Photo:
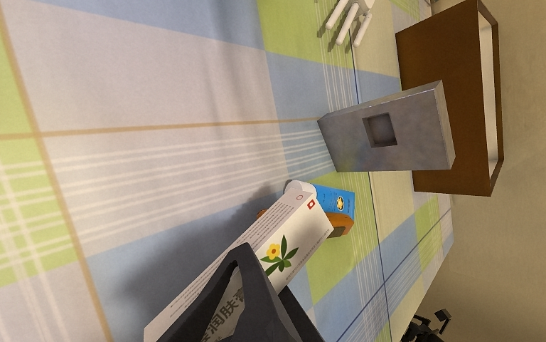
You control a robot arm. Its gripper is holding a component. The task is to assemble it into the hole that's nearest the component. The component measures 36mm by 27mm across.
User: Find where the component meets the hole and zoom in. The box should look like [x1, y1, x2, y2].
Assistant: [120, 32, 430, 342]
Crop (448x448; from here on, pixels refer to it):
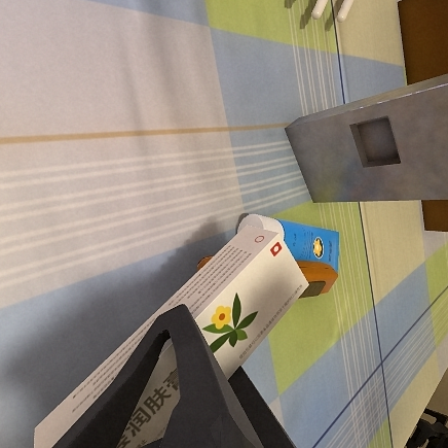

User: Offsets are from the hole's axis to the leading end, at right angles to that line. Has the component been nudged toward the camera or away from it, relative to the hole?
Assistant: Away from it

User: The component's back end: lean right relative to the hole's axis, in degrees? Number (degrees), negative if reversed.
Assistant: -1

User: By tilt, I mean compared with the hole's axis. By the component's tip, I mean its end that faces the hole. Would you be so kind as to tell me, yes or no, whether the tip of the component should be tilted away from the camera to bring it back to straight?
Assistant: Yes

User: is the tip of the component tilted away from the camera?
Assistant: no
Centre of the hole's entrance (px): (374, 143)
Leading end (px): (277, 253)
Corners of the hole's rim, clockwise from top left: (349, 124), (388, 115), (401, 163), (363, 167)
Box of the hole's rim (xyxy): [349, 115, 401, 167]
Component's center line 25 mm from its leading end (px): (245, 287)
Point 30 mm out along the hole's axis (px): (358, 162)
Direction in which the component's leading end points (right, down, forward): [0.70, -0.61, 0.36]
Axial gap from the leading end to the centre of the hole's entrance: 127 mm
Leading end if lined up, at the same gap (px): (280, 248)
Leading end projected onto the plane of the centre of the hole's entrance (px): (370, 149)
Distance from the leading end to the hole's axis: 6 mm
